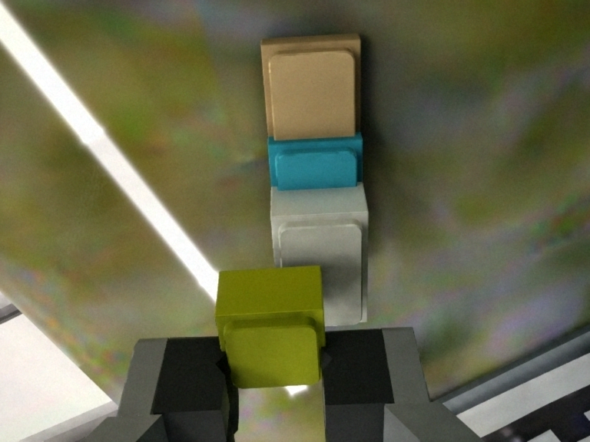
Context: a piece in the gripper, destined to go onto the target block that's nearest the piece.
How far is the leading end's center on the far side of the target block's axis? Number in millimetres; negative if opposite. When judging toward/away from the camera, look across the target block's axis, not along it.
0
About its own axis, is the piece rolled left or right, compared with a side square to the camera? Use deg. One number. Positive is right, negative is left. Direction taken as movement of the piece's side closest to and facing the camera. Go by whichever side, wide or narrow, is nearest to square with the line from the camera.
-5.1
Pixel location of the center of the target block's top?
(322, 279)
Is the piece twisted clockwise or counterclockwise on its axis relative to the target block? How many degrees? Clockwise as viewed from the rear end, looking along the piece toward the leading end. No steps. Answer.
counterclockwise, 1.0 degrees
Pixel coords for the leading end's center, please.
(273, 303)
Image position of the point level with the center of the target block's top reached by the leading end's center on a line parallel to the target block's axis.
(274, 282)
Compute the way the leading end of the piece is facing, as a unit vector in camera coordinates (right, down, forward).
[-0.02, -0.63, 0.78]
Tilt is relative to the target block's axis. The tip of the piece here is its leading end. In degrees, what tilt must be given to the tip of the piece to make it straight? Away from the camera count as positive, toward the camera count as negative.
+4.8°
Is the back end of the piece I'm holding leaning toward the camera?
No.
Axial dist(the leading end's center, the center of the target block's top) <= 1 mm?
no
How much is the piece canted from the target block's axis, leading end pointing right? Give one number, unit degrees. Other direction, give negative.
0.2
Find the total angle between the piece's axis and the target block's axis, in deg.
4.8 degrees
